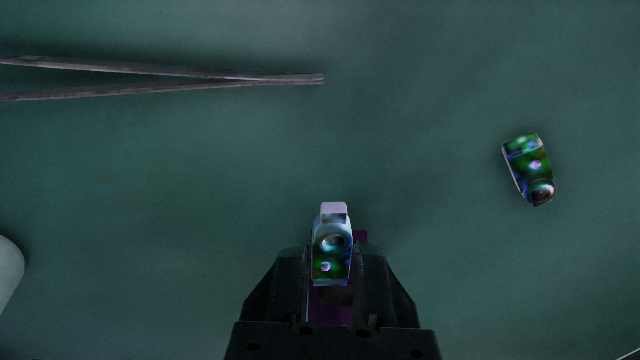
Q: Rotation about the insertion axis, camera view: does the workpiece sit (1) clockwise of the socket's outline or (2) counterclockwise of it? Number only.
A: 2
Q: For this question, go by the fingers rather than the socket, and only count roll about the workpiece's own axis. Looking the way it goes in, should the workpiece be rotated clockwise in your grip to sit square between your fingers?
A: Yes
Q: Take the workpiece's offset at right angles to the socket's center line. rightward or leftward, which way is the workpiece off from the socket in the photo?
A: leftward
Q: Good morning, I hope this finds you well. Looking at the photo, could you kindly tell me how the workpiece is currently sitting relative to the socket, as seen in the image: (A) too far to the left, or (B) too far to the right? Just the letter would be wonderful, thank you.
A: A
